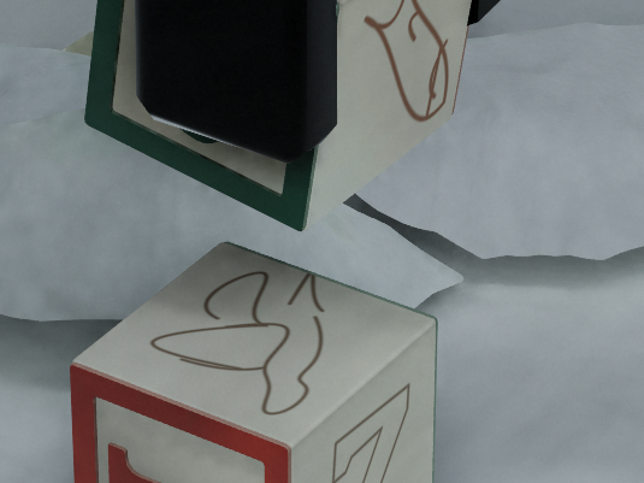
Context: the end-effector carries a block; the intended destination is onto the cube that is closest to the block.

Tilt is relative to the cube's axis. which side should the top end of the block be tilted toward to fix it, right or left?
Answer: left
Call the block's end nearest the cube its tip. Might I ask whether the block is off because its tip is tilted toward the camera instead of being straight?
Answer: No
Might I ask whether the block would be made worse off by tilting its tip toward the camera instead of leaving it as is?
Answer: No
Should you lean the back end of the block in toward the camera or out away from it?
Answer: away
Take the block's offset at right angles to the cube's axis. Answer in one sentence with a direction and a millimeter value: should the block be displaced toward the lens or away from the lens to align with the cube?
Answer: It should be displaced 11.2 mm toward the lens.
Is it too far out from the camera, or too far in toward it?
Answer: Too far out from the camera, 11.2 mm.
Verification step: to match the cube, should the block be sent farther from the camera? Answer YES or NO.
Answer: NO
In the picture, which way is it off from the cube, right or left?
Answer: right
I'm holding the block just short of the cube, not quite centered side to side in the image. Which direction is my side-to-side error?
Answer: Rightward.
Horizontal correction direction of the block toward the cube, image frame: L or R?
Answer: L
